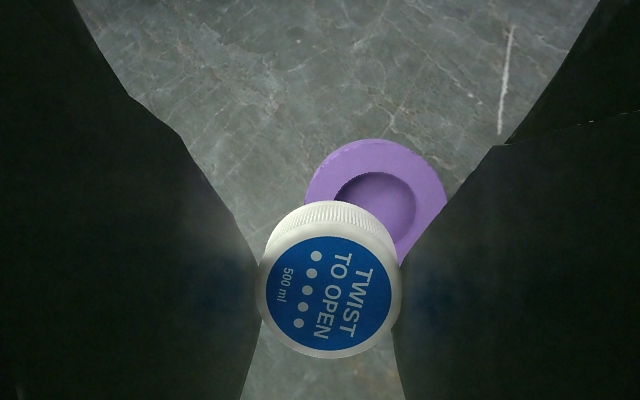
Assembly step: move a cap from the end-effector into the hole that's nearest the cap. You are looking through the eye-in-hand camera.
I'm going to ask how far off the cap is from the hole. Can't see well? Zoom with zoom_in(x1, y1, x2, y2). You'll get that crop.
zoom_in(200, 40, 510, 350)
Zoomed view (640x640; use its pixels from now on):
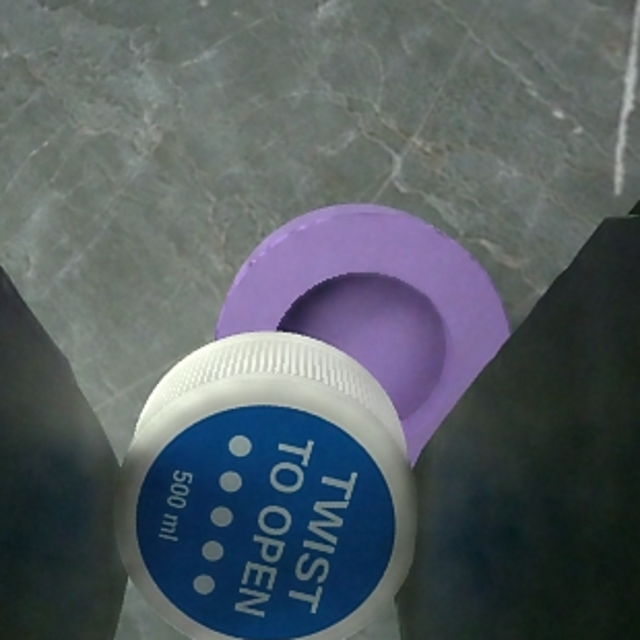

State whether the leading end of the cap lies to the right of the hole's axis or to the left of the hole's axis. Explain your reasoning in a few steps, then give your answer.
Leading end at [268, 462], hole at [361, 363]
Gap along the axis ≈ 58.7 mm
Pushed straight in, it lands at [278, 340]
Its miss has a component of 83.7 px to the left
Scale that way ≈ 5.59 px/mm
Offset = 83.7 / 5.59 = 15.0 mm
=> left

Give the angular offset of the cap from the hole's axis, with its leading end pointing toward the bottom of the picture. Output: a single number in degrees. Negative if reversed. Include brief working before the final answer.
Leading end at [268, 462]
10 mm back along its center line: [266, 501]
If it were straight, that would be at [266, 498]
The difference has a component of 3.0 px toward the bottom of the picture
At about 9.15 px/mm, that's 3.0 / 9.15 = 0.3 mm
Its back end leans asin(0.3 / 10) = 2° that way, so its leading end points toward the top of the picture
=> -2

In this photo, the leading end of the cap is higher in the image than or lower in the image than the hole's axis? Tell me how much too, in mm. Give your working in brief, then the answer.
Leading end at [268, 462], hole at [361, 363]
Gap along the axis ≈ 58.7 mm
Pushed straight in, it lands at [278, 340]
Its miss has a component of 21.5 px toward the top of the picture
Scale that way ≈ 5.41 px/mm
Offset = 21.5 / 5.41 = 4.0 mm
=> 4.0 mm higher
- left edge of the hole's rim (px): [269, 362]
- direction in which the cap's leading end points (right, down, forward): [0.05, -0.25, 0.97]
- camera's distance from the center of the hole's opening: 15.6 cm
